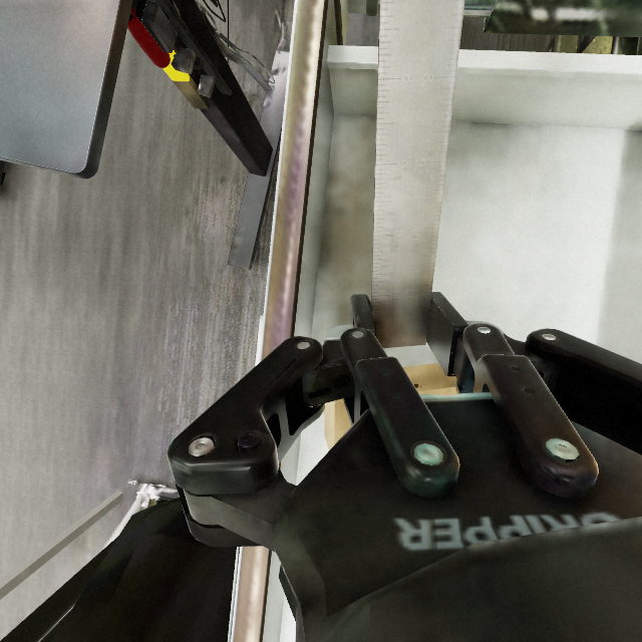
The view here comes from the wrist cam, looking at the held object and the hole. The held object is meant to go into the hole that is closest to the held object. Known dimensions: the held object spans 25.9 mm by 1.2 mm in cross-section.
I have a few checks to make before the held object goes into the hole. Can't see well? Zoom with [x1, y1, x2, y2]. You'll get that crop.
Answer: [220, 80, 570, 430]
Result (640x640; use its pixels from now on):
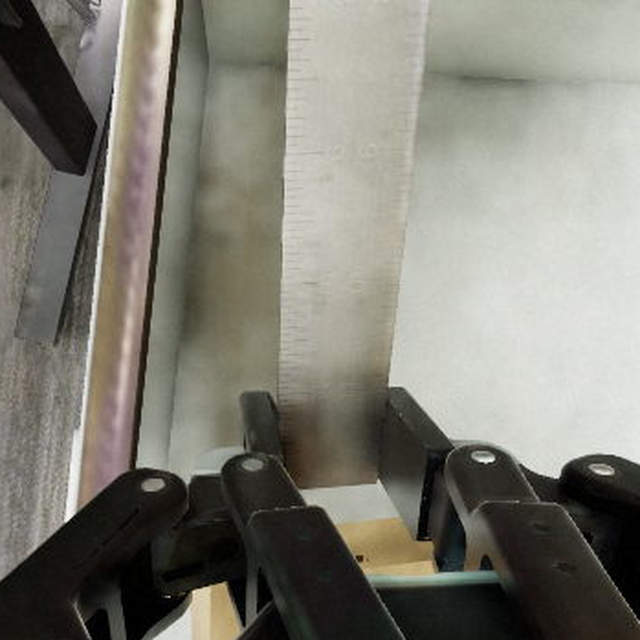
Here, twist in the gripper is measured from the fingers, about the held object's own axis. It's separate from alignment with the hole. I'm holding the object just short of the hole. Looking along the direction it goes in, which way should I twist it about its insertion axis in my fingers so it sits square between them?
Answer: Clockwise
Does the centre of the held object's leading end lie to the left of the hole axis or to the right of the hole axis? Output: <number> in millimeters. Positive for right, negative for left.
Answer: -0.2
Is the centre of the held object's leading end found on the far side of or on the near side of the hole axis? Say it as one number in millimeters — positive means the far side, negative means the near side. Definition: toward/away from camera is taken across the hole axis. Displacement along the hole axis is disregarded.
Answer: -10.8
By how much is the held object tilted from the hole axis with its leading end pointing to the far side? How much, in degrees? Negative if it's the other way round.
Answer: 4.6
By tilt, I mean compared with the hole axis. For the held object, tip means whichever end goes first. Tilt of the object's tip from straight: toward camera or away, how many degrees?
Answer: Away, 4.6°
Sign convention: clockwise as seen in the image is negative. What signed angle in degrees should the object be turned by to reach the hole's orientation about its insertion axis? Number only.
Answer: 6.4
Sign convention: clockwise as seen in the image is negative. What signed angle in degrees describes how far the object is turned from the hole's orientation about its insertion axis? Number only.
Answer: -6.4
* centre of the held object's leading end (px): [325, 487]
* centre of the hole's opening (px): [320, 563]
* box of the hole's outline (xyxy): [270, 554, 369, 573]
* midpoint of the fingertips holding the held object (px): [321, 423]
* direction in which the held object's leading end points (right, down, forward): [0.04, 0.89, 0.46]
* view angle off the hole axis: 56.9°
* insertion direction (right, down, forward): [0.01, 0.92, 0.39]
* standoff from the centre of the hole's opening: 29.7 mm
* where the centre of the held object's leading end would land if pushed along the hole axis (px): [317, 586]
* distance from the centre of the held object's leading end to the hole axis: 10.8 mm
